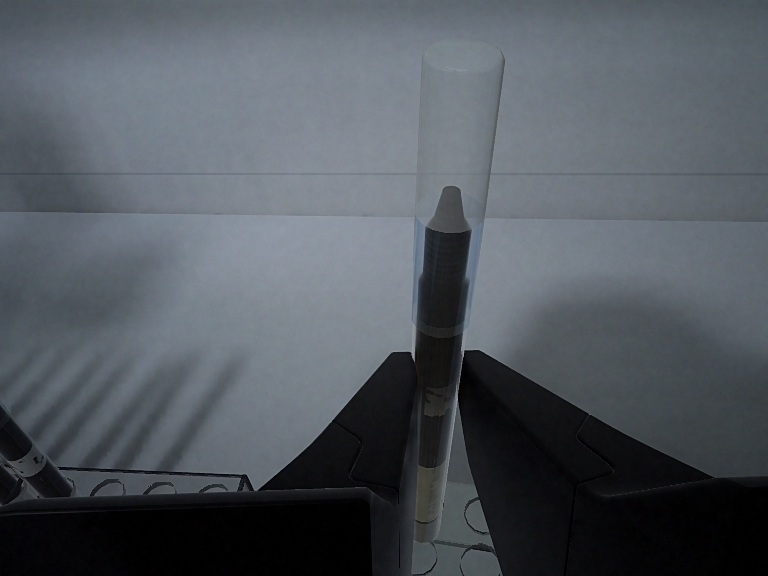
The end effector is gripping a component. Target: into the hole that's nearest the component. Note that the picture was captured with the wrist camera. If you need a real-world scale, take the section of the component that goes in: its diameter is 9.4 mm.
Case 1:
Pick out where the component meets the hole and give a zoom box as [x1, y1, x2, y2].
[350, 406, 520, 576]
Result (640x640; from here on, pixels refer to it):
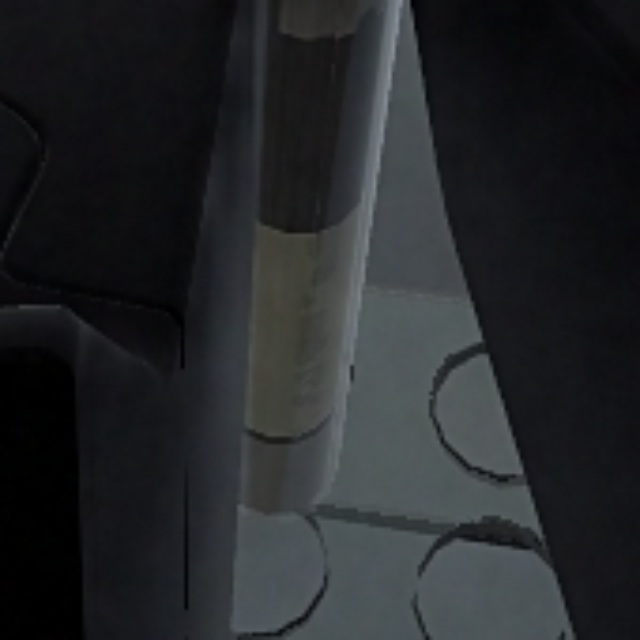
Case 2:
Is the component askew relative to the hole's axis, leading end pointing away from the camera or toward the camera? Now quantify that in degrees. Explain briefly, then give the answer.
Leading end at [273, 457]
50 mm back along its center line: [304, 88]
If it were straight, that would be at [224, 62]
The difference has a component of 34.2 px toward the camera
At about 14.7 px/mm, that's 34.2 / 14.7 = 2.3 mm
Its rear end leans asin(2.3 / 50) = 3° that way, so its leading end points away from the camera
=> Away, 3°
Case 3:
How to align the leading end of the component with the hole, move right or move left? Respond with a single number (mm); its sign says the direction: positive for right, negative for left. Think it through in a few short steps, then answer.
Leading end at [273, 457], hole at [252, 558]
Gap along the axis ≈ 18.3 mm
Pushed straight in, it lands at [286, 563]
Its miss has a component of 32.3 px right
Scale that way ≈ 12.55 px/mm
Offset = 32.3 / 12.55 = 2.6 mm
=> -2.6
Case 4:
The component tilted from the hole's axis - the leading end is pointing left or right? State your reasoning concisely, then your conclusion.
Leading end at [273, 457]
50 mm back along its center line: [304, 88]
If it were straight, that would be at [224, 62]
The difference has a component of 75.1 px right
At about 17.27 px/mm, that's 75.1 / 17.27 = 4.3 mm
Its rear end leans asin(4.3 / 50) = 5° that way, so its leading end points left
=> Left
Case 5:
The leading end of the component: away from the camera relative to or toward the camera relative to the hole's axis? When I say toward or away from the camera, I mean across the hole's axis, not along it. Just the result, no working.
Toward
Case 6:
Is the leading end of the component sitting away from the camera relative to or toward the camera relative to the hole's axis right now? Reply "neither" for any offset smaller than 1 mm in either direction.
neither
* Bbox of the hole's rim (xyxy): [181, 485, 325, 634]
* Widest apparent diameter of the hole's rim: 150 px
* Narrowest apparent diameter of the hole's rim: 144 px
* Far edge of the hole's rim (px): [243, 485]
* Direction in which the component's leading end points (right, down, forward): [0.01, 0.72, 0.70]
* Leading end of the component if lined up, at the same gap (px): [237, 452]
